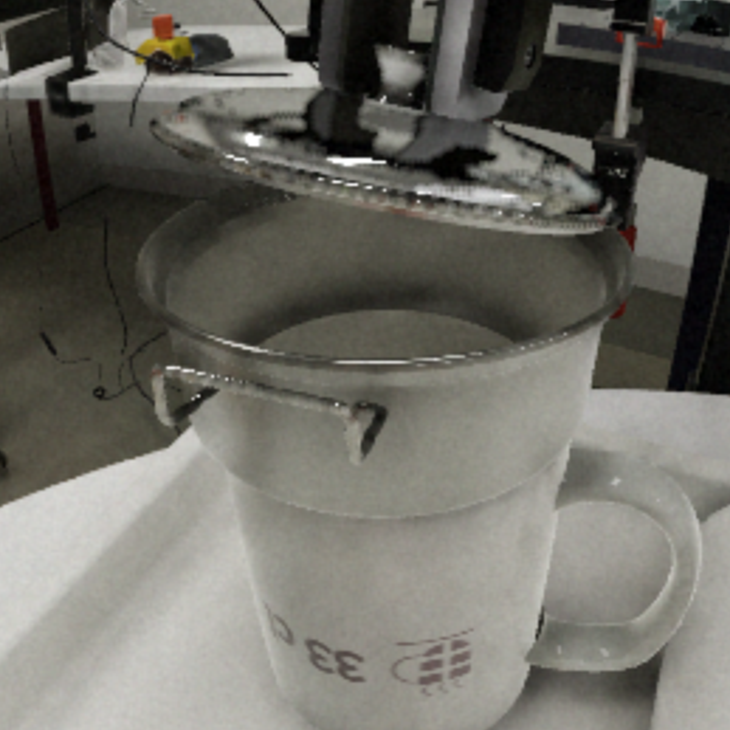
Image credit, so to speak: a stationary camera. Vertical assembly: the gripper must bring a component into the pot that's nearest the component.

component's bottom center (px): (381, 165)
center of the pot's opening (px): (385, 233)
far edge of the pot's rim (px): (385, 165)
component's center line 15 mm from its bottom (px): (398, 90)
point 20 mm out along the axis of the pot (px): (386, 138)
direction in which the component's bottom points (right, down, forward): [-0.24, 0.88, 0.42]
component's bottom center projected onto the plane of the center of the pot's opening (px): (381, 233)

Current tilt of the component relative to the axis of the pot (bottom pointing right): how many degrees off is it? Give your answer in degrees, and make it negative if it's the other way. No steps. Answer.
-11

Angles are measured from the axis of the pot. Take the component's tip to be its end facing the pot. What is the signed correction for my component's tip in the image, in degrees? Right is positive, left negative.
11°

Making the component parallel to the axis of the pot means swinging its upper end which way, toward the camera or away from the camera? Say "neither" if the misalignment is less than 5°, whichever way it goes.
toward

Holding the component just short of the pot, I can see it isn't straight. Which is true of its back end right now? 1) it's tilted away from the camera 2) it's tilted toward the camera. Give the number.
1
